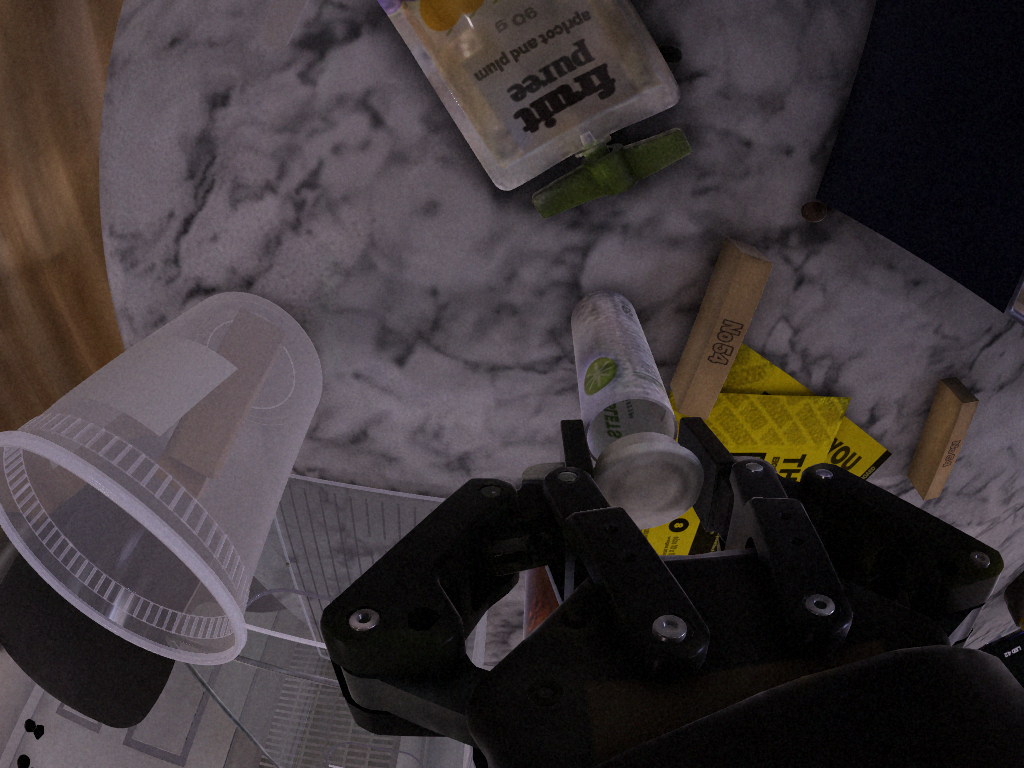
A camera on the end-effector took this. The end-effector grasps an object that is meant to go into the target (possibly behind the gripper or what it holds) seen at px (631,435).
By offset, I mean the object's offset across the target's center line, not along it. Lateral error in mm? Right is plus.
0.6 mm
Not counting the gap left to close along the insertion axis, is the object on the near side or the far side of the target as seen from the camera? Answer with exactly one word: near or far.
far
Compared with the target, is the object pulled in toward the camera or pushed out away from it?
Pushed out
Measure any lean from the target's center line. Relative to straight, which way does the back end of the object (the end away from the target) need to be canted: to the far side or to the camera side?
Camera side
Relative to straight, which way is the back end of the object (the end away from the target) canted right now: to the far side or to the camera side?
Far side
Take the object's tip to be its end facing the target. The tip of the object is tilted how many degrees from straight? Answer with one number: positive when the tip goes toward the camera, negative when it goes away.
+4°
